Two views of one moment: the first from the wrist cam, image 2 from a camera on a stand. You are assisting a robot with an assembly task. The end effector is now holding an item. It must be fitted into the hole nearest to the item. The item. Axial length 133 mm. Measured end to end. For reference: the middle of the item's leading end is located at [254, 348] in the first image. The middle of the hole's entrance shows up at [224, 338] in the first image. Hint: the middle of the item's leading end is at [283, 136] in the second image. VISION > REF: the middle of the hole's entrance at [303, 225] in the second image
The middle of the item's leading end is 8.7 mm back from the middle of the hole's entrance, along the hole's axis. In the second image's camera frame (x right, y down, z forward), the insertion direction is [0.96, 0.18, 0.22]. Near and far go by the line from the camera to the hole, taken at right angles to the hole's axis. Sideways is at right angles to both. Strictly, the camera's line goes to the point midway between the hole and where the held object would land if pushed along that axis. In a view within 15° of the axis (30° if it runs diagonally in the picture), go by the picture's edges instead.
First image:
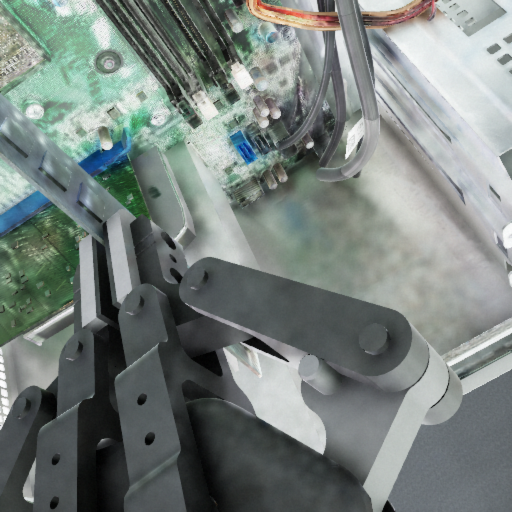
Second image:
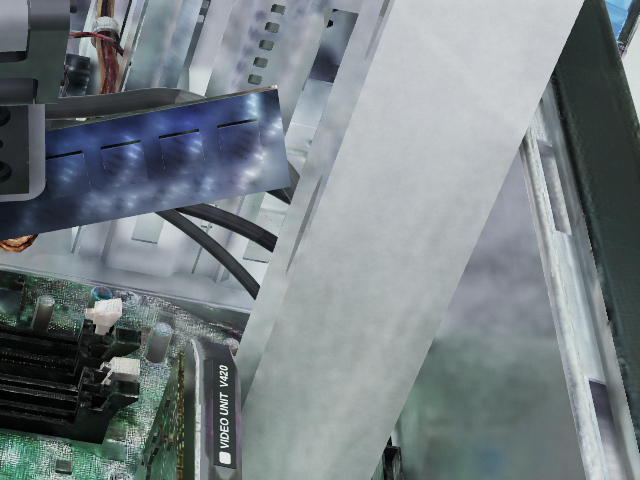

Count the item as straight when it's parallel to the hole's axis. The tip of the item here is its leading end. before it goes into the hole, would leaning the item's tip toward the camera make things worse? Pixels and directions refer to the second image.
yes
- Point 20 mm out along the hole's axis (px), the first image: [200, 320]
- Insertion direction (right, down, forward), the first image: [0.39, 0.44, 0.81]
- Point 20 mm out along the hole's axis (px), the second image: [221, 209]
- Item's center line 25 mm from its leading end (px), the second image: [178, 156]
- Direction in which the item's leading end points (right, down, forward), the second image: [0.98, -0.19, 0.07]
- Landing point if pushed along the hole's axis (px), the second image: [319, 143]
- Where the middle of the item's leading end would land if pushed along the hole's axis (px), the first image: [263, 355]
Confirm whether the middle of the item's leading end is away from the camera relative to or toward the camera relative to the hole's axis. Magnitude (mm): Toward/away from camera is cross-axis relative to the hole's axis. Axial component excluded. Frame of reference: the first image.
19.0 mm toward
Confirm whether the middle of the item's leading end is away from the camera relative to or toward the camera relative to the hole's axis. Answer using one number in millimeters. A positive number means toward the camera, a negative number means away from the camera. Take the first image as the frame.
19.0
